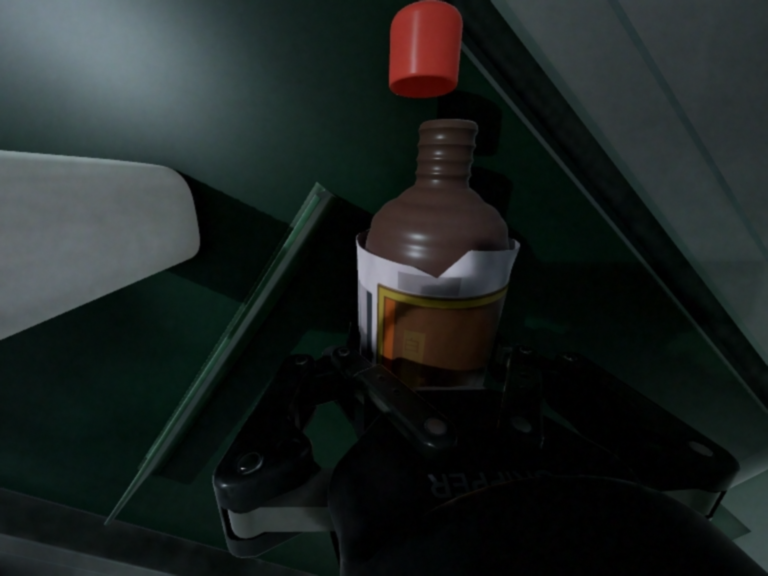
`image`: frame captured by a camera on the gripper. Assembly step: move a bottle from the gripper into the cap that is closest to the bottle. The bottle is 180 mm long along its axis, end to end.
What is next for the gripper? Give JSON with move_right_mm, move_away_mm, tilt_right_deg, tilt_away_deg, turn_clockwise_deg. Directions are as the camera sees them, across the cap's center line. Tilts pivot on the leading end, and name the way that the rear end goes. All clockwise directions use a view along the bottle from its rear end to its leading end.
{"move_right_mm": -11.6, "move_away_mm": 3.8, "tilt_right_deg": 1, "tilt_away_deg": -2, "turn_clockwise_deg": 0}
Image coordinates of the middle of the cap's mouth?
(422, 87)
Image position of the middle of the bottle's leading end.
(448, 123)
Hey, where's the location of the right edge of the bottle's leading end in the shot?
(478, 123)
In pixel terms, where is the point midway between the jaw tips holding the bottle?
(416, 327)
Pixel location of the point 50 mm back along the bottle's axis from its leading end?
(434, 243)
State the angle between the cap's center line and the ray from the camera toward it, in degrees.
74°
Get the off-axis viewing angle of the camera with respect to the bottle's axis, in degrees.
82°
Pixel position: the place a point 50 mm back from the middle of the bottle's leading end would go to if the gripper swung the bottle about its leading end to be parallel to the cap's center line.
(437, 244)
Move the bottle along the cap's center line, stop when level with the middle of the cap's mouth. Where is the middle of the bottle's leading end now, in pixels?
(452, 83)
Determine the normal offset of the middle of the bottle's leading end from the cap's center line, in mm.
12.3 mm
